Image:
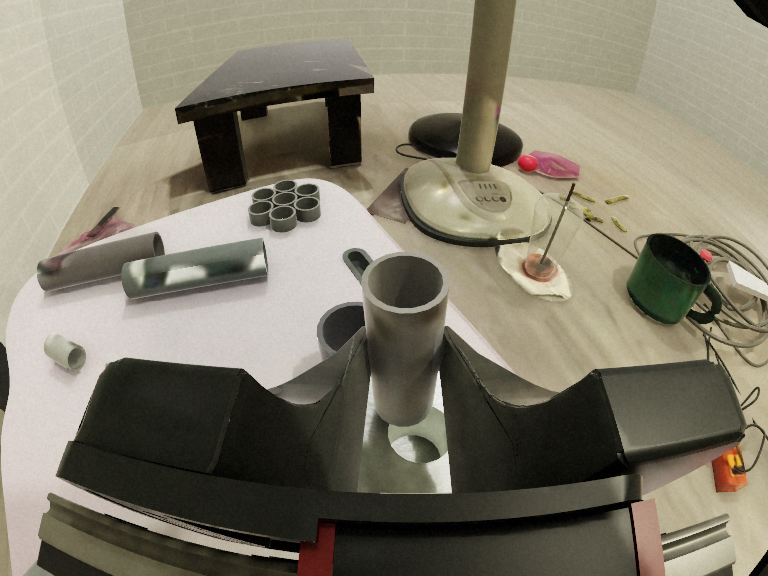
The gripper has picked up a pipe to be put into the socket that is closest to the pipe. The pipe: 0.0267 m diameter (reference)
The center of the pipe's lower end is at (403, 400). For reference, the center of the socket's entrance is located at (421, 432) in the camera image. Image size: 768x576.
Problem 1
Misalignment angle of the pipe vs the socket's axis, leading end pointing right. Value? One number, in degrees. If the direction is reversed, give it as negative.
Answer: +3
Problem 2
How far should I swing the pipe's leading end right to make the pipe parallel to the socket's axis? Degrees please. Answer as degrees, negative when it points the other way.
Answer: -3
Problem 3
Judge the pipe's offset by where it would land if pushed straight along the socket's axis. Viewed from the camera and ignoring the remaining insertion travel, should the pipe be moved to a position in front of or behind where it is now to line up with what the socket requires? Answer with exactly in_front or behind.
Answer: in_front
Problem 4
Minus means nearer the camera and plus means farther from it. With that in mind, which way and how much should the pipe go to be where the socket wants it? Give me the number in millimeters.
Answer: -12.4 mm
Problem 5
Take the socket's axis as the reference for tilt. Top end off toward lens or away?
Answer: toward
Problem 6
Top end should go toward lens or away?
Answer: away
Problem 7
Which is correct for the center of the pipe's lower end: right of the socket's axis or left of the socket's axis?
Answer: left
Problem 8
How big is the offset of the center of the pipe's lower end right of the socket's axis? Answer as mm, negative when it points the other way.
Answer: -10.6
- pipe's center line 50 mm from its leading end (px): (404, 332)
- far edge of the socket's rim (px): (426, 404)
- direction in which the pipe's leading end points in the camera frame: [0.03, 0.70, 0.71]
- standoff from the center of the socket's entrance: 4.3 mm
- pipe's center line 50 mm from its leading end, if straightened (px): (413, 331)
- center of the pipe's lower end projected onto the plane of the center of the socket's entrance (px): (402, 404)
